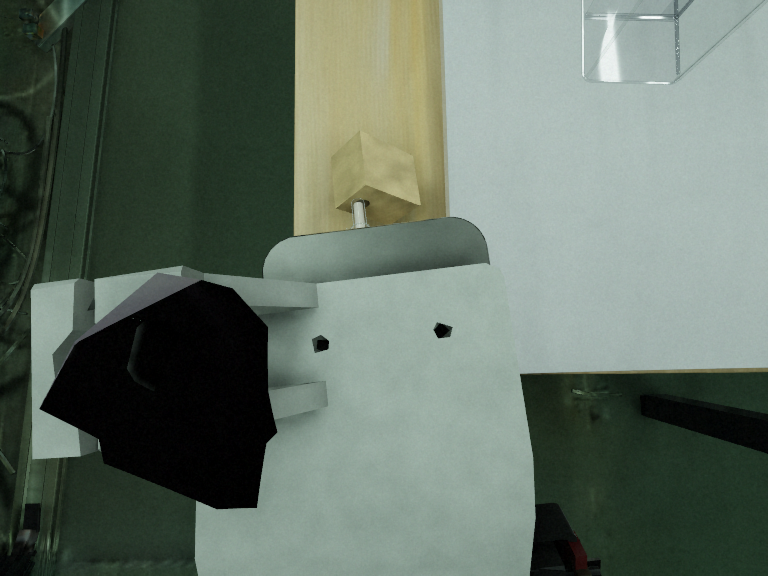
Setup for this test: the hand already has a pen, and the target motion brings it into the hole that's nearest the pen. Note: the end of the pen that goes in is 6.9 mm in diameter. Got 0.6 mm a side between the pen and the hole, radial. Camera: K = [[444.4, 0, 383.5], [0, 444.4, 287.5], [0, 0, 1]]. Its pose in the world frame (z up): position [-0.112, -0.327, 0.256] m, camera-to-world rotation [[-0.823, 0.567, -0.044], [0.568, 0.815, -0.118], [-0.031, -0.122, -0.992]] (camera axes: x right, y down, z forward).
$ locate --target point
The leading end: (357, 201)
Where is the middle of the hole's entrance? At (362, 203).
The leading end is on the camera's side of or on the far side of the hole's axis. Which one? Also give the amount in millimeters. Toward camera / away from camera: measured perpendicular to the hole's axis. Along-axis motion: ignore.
3.5 mm to the camera's side

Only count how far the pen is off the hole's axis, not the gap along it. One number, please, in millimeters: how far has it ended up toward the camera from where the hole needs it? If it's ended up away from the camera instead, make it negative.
+3.5 mm

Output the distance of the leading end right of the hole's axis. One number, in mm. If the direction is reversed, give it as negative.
-2.1

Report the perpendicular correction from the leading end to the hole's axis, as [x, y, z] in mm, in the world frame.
[-1.3, 1.6, -3.5]

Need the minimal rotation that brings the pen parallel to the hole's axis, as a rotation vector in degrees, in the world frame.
[-4, 2, 0]

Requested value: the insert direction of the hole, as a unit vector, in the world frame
[-0.45, -0.86, -0.22]
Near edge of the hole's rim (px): (361, 199)
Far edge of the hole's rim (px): (362, 207)
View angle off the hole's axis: 59°
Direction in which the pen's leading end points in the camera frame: [-0.11, -0.90, 0.41]

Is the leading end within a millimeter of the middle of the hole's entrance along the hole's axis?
Yes
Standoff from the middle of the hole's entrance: 0.3 mm
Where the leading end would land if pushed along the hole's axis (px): (357, 200)
